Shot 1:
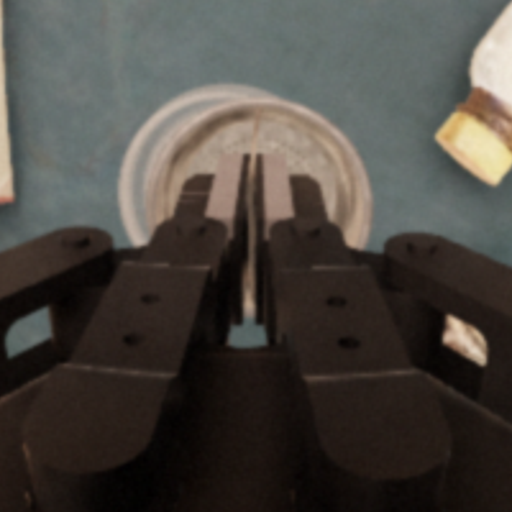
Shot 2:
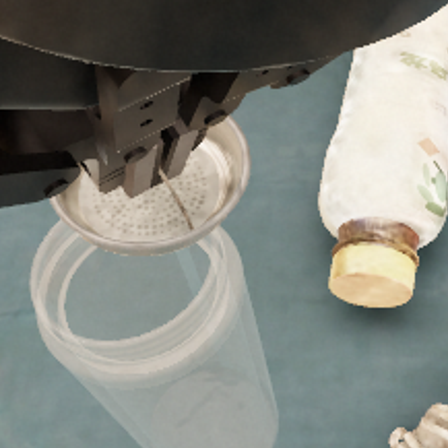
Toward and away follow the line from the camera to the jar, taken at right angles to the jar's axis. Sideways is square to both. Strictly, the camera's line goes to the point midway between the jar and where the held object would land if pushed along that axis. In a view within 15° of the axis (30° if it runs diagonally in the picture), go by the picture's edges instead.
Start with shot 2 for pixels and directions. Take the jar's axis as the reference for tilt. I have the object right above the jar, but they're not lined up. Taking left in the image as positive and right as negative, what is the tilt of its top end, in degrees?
-8°
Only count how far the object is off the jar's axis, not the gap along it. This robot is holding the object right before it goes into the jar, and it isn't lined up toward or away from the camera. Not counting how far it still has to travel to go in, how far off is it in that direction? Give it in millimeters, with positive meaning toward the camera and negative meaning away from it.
-2.6 mm
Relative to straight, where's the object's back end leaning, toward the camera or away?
It's leaning toward the camera.
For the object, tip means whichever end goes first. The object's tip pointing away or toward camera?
away
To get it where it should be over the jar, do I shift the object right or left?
left
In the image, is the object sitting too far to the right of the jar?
Yes
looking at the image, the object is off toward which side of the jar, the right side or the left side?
the right side
